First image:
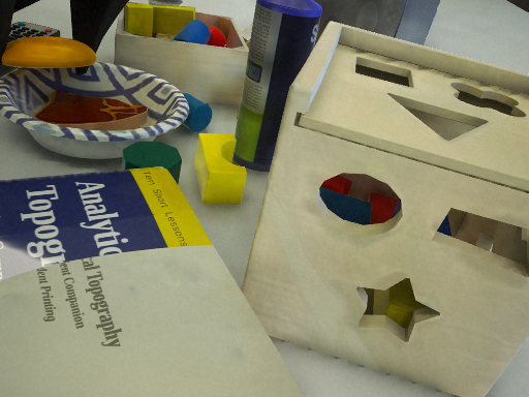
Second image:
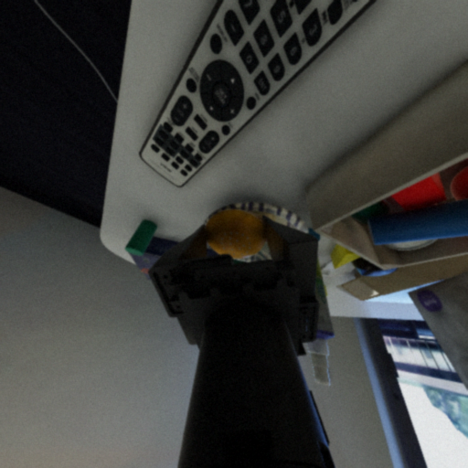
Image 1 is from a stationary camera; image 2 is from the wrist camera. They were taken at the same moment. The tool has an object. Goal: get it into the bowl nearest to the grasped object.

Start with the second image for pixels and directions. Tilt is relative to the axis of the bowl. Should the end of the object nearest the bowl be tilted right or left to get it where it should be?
right
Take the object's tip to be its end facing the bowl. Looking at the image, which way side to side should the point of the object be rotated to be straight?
Right
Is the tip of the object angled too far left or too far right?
Too far left
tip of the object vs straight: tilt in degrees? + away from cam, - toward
+15.2°
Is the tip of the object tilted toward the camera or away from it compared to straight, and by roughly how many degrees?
Away from the camera, 15.2°
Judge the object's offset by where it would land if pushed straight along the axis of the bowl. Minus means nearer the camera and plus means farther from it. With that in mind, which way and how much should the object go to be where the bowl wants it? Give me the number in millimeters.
+36.1 mm
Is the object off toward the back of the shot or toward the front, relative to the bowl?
Toward the front
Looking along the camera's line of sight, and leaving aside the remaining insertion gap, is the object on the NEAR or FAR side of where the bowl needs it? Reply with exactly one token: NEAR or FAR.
NEAR
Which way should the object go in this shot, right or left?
It should go right.
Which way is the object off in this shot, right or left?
It's off to the left.
